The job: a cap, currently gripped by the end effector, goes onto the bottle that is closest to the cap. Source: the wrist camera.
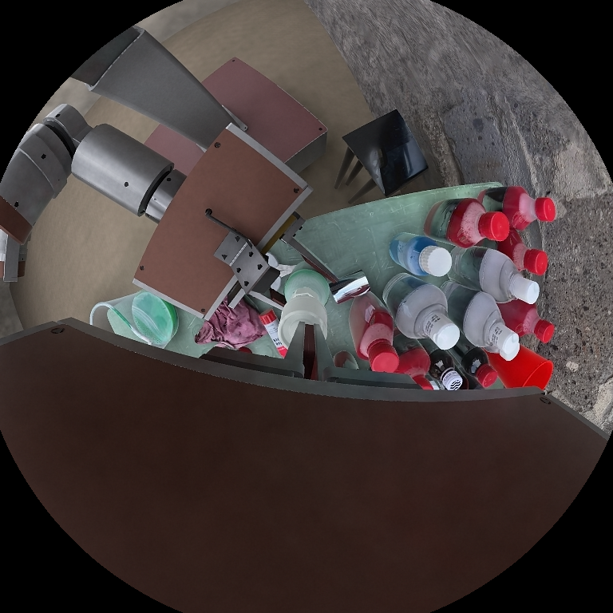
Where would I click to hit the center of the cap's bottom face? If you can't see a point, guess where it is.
[304, 316]

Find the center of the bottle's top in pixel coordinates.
[303, 307]

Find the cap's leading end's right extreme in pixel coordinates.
[326, 320]

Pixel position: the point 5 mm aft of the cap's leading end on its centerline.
[304, 319]

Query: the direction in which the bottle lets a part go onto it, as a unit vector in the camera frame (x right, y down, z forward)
[0.05, -0.33, 0.94]

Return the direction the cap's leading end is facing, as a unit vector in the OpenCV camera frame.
[0.04, -0.35, 0.94]

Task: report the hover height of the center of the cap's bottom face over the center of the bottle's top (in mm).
28 mm

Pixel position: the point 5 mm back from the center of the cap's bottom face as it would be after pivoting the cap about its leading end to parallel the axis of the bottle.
[303, 319]

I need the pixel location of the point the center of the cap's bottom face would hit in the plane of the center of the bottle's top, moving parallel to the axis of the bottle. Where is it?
[306, 303]

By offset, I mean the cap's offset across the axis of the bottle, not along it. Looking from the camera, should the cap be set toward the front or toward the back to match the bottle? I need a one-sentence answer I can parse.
It should be set toward the back.

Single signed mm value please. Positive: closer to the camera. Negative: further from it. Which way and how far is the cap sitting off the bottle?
4

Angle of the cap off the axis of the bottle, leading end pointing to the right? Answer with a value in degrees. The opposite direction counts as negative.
-1

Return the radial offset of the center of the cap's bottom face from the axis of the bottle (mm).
4 mm
